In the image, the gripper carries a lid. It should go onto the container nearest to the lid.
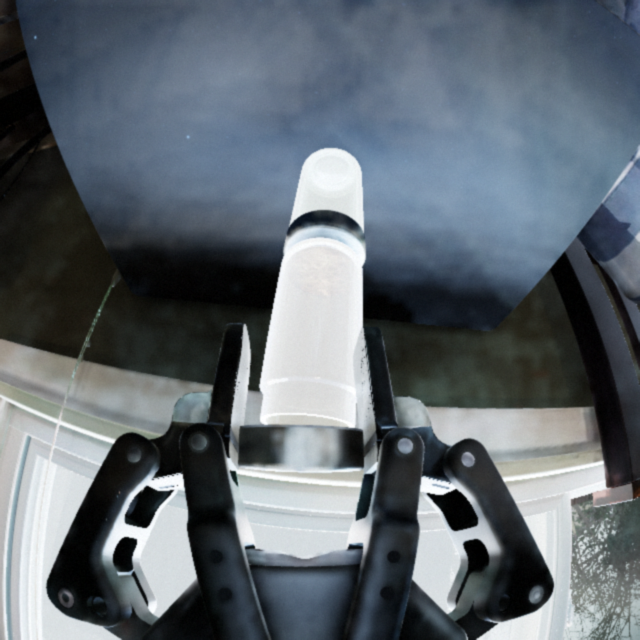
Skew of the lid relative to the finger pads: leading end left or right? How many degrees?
0°
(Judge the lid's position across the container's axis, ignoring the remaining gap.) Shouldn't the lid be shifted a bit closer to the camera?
No
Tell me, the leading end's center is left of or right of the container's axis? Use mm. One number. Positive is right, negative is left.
-2.3
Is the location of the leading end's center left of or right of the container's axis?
Left
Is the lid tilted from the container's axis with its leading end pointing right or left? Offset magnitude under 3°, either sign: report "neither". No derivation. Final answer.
Left
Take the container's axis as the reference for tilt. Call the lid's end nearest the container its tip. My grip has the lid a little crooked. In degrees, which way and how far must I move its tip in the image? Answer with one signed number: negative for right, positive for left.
-5°
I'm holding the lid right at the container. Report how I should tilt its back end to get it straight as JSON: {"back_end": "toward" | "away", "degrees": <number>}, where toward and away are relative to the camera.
{"back_end": "toward", "degrees": 7}
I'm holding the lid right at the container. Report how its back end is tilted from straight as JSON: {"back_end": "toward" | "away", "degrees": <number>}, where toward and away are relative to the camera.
{"back_end": "away", "degrees": 7}
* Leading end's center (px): (300,431)
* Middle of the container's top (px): (307,426)
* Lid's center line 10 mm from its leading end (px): (300,459)
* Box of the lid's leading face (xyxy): [237, 424, 364, 436]
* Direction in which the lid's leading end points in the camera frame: [0.01, -0.90, 0.43]
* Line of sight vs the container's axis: 77°
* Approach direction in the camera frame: [0.08, -0.84, 0.54]
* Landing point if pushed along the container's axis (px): (302,414)
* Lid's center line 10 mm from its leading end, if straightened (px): (297,459)
